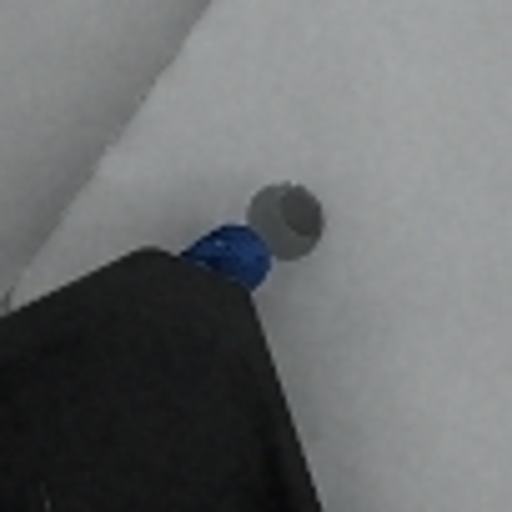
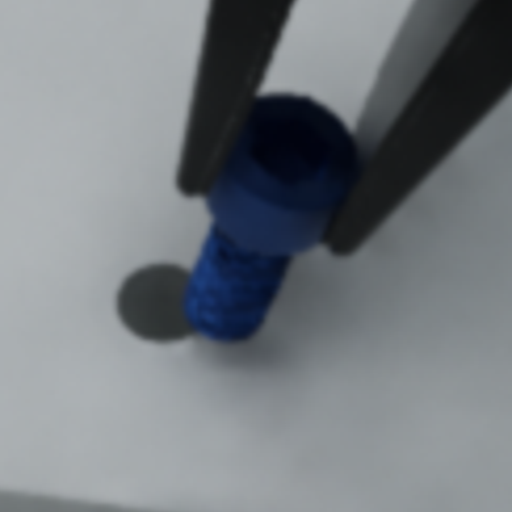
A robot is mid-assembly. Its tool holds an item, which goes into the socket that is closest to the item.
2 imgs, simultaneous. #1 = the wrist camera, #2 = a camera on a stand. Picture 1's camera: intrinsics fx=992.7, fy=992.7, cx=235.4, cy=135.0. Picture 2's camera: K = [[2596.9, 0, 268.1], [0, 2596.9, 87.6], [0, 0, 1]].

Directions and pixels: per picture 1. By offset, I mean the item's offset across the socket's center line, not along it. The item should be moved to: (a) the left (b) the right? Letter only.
b

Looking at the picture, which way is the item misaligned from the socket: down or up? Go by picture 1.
Down

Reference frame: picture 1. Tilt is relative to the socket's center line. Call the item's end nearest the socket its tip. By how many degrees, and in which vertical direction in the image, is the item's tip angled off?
8° up
